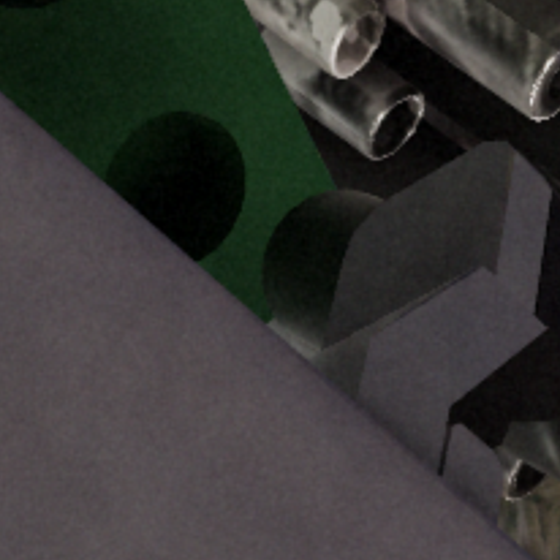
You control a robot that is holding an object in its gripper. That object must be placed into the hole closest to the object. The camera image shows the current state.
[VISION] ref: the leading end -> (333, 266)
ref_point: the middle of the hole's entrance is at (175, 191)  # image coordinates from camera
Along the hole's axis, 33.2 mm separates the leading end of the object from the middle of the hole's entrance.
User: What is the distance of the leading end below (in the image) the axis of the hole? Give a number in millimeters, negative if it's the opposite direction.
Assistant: 1
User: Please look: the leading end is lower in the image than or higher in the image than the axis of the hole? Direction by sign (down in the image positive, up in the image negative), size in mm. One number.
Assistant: 1
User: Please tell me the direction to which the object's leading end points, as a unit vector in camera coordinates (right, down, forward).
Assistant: [-0.49, -0.20, 0.85]
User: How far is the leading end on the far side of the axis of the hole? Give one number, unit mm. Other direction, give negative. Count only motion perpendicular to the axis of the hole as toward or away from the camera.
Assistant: 0
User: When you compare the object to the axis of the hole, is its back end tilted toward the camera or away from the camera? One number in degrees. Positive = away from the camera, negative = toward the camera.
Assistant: -11
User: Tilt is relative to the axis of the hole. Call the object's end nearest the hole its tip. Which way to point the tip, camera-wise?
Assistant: Toward the camera.
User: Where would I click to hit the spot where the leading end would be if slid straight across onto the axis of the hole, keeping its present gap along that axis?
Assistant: (335, 261)
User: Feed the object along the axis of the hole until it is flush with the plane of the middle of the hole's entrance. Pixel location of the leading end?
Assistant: (173, 195)
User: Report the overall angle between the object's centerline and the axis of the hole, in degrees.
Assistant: 11
